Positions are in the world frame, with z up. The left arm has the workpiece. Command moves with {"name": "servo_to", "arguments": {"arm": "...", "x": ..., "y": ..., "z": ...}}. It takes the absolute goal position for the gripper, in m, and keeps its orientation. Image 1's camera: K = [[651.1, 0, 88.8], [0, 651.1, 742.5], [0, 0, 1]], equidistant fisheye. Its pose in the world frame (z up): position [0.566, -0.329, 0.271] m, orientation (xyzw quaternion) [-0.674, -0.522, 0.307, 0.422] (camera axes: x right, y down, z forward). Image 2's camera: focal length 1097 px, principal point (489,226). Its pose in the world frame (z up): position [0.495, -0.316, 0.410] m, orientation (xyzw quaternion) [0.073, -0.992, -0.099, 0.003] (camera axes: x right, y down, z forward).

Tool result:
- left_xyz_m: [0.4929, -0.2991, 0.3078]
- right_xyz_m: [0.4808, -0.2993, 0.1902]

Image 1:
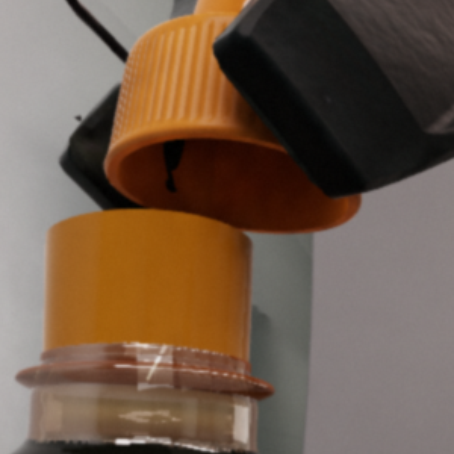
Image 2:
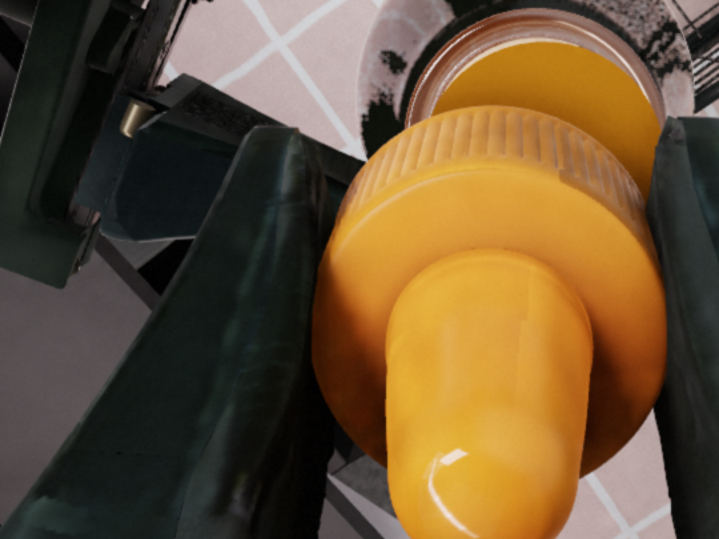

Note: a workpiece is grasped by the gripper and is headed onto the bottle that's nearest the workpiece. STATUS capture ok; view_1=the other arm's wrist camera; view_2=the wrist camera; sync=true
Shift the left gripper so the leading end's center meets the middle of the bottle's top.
{"name": "servo_to", "arguments": {"arm": "left", "x": 0.4891, "y": -0.3083, "z": 0.2996}}
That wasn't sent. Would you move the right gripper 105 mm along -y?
{"name": "servo_to", "arguments": {"arm": "right", "x": 0.4808, "y": -0.4043, "z": 0.1902}}
